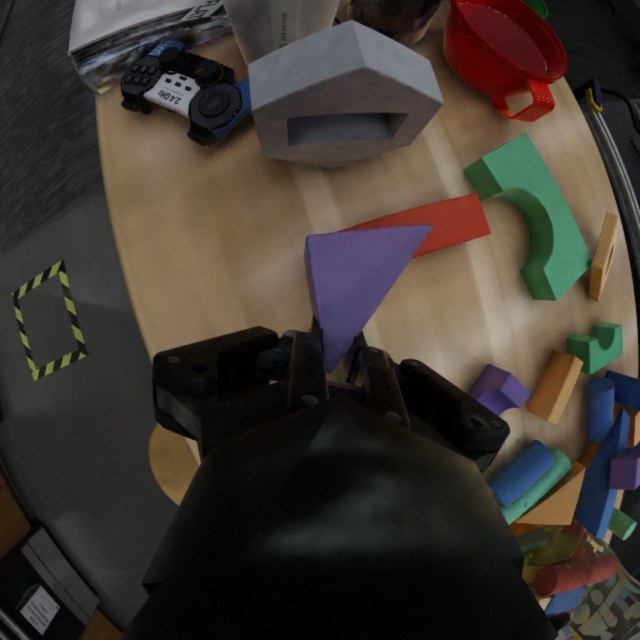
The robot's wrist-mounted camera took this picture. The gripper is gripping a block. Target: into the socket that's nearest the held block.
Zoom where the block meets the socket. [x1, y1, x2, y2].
[190, 50, 570, 430]
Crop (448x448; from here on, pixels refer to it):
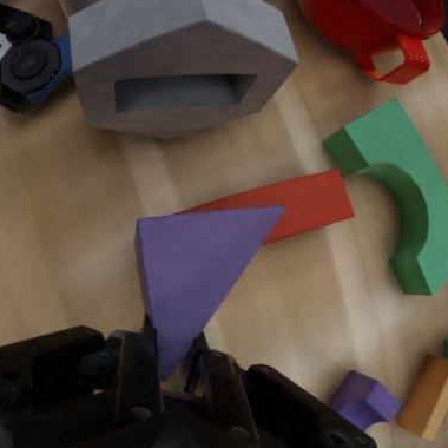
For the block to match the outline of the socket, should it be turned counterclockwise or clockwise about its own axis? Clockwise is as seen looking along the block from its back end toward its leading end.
counterclockwise
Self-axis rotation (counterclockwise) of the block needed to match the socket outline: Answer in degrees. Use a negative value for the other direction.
+2.1
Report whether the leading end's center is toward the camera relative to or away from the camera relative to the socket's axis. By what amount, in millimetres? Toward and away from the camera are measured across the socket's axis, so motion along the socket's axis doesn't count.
0.0 mm
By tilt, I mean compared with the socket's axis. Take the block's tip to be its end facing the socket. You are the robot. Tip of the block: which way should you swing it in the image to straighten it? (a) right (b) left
a
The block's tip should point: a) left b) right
b
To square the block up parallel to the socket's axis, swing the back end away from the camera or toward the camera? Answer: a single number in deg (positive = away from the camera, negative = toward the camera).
+8.9
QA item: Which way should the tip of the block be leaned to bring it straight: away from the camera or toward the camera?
The tip should be leaned 8.9° toward the camera.
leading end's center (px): (206, 222)
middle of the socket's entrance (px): (183, 92)
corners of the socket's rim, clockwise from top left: (114, 80), (258, 74), (238, 104), (115, 113)
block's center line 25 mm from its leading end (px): (215, 268)
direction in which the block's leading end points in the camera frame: [-0.16, -0.99, 0.06]
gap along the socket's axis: 76.1 mm
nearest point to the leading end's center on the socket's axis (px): (206, 222)
